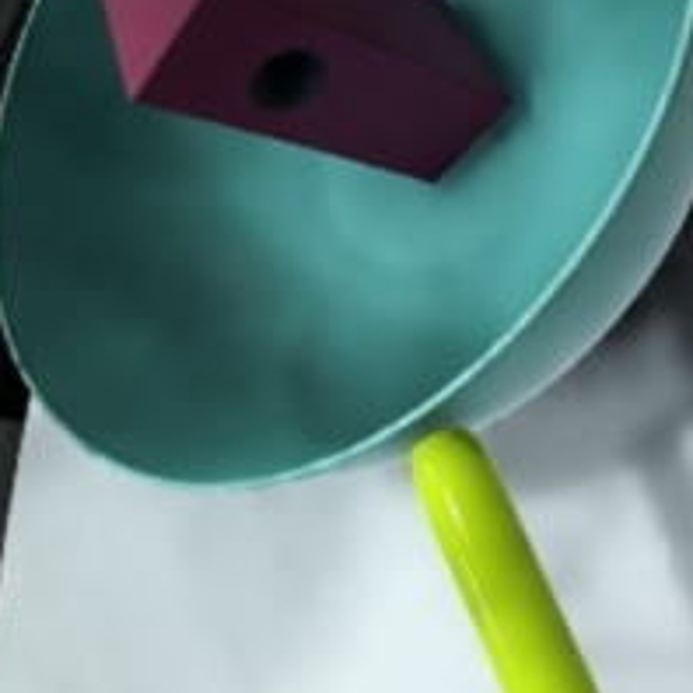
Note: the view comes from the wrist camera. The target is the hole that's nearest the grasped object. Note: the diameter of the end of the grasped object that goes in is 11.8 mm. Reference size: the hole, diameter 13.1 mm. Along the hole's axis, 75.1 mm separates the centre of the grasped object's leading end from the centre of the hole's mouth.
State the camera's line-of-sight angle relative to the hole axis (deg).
45.0°

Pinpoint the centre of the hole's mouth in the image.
[288, 80]

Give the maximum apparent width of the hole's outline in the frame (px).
72 px

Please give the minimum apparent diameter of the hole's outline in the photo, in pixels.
49 px

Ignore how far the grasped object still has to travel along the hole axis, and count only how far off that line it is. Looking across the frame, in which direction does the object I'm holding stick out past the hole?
To the left.

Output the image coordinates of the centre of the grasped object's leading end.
[437, 437]

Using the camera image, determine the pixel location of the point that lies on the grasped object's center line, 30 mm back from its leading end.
[526, 633]

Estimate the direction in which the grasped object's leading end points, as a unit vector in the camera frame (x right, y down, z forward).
[-0.40, -0.87, 0.27]

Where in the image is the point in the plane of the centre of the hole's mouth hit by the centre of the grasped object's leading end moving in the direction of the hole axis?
[278, 82]

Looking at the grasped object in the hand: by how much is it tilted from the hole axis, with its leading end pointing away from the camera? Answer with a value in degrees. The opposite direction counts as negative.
-7.7

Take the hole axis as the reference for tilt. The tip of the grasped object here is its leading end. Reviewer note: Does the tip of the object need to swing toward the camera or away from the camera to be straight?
The tip needs to swing 7.7° away from the camera.

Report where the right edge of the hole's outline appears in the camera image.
[321, 65]

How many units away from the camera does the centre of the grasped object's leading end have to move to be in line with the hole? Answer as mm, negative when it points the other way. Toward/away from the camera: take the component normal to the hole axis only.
1

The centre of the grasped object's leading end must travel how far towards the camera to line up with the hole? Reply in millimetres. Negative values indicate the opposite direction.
-1
